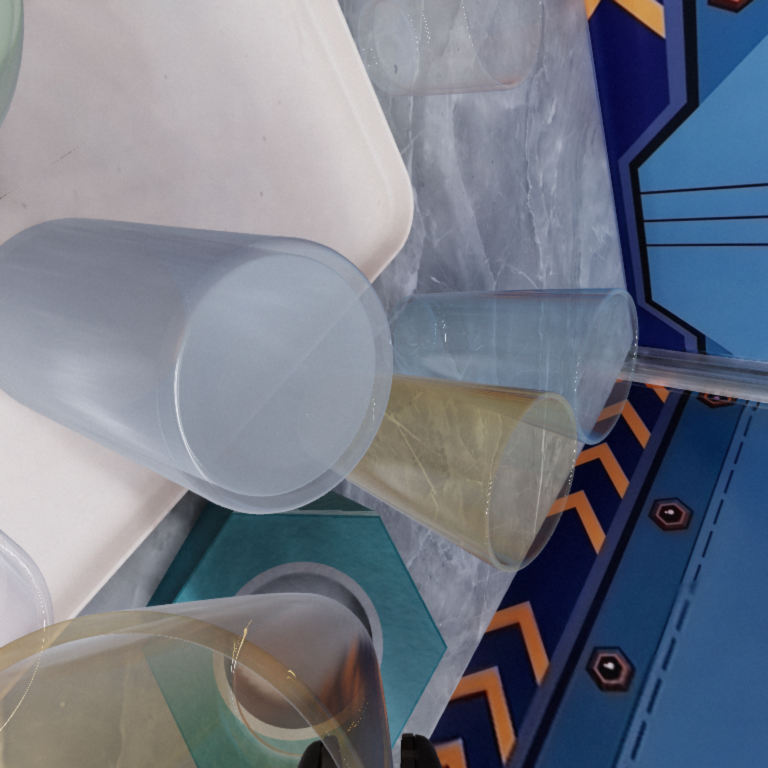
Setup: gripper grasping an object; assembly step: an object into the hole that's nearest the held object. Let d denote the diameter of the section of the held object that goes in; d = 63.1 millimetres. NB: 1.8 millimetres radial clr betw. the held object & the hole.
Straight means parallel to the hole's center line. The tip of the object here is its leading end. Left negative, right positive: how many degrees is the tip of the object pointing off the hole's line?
10.6°
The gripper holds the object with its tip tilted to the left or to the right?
The tip is tilted to the right.
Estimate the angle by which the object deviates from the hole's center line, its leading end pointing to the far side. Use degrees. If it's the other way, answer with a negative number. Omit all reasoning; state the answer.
+7.1
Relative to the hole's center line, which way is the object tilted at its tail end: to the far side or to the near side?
near side
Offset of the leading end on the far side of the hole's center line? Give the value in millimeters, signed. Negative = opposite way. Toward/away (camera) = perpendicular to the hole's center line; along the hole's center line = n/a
-2.2
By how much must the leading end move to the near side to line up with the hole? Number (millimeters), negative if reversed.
-2.2
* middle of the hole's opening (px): (299, 649)
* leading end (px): (303, 674)
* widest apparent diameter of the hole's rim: 159 px
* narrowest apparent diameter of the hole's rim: 146 px
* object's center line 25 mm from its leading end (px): (288, 693)
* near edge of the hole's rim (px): (306, 572)
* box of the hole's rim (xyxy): [224, 572, 372, 728]
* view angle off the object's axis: 17.4°
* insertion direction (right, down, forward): [-0.12, 0.14, 0.98]
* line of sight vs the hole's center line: 19.1°
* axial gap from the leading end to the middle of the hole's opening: 32.8 mm
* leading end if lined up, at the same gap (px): (296, 680)
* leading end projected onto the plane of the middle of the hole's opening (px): (305, 644)
